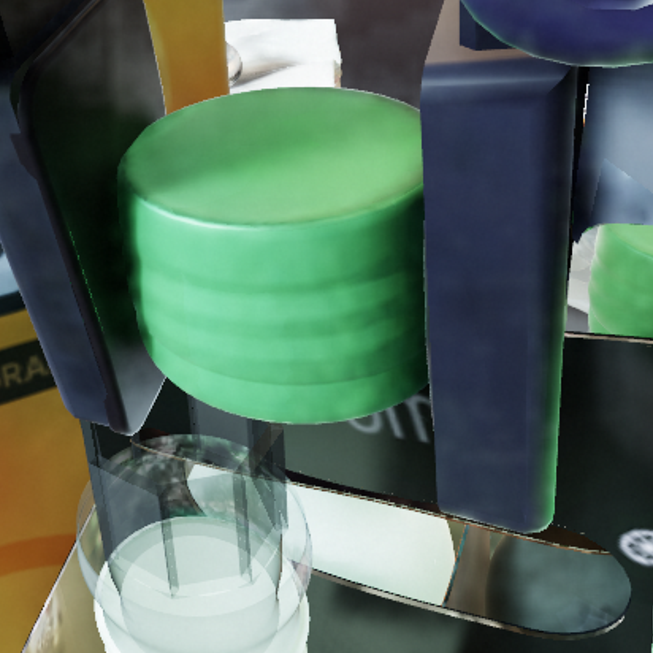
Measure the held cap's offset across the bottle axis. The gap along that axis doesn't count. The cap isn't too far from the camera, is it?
No, it isn't.

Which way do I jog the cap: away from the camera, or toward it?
away

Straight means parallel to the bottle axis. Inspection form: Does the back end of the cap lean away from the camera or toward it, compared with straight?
The back end leans 4° toward the camera.

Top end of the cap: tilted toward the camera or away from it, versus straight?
Toward

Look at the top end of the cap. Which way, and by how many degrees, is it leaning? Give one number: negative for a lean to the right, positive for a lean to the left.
+2°

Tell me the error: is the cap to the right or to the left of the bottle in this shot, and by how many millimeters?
To the right, 11 millimeters
